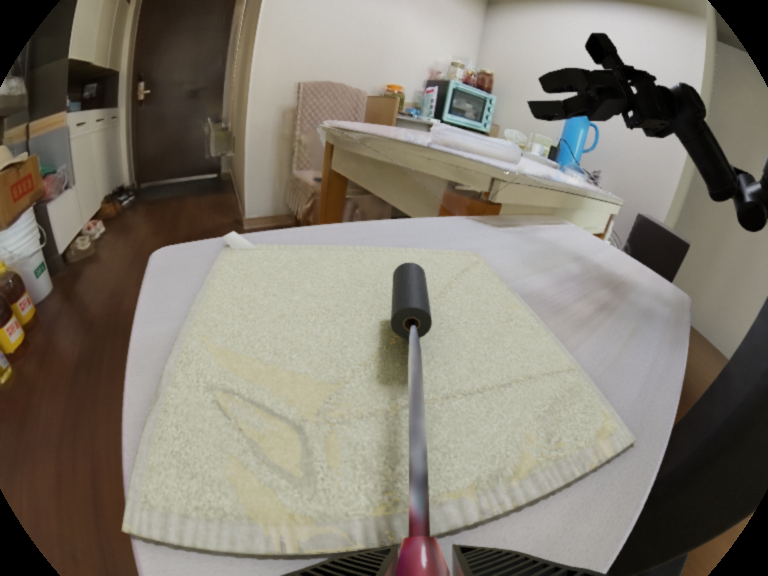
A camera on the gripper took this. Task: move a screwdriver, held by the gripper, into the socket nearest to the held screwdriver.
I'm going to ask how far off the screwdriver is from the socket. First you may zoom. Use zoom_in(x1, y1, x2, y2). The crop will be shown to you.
zoom_in(350, 290, 450, 390)
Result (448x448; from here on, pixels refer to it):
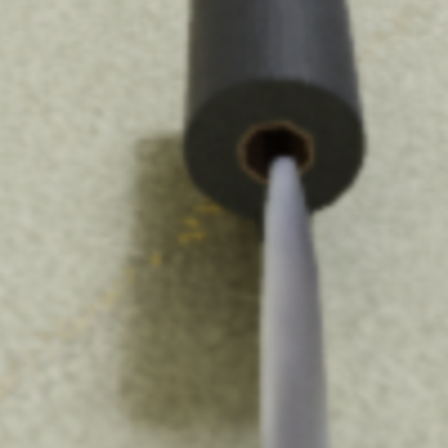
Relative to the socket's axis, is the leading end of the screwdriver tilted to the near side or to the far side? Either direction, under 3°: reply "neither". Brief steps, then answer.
If it were straight, the screwdriver would be seen about 39° from end-on
It's seen about 39° from end-on
Its rear end leans 39 - 39 = 0°
=> neither
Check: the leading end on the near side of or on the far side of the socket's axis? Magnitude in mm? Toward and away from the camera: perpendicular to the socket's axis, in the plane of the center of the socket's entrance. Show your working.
Leading end at [283, 164], socket at [274, 153]
Gap along the axis ≈ 7.3 mm
Pushed straight in, it lands at [281, 124]
Its miss has a component of 28.7 px to the near side
Scale that way ≈ 6.89 px/mm
Offset = 28.7 / 6.89 = 4.2 mm
=> 4.2 mm to the near side
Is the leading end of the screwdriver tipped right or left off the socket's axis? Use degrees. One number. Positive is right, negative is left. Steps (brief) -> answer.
Leading end at [283, 164]
30 mm back along its center line: [289, 369]
If it were straight, that would be at [292, 368]
The difference has a component of 3.0 px left
At about 10.9 px/mm, that's 3.0 / 10.9 = 0.3 mm
Its rear end leans asin(0.3 / 30) = 1° that way, so its leading end points right
=> 1
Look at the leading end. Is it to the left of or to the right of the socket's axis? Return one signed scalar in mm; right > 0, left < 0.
0.9
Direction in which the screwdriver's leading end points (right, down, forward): [0.06, -0.53, 0.85]
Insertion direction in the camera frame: [0.05, -0.52, 0.85]
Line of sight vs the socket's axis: 39°
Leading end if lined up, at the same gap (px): [276, 194]
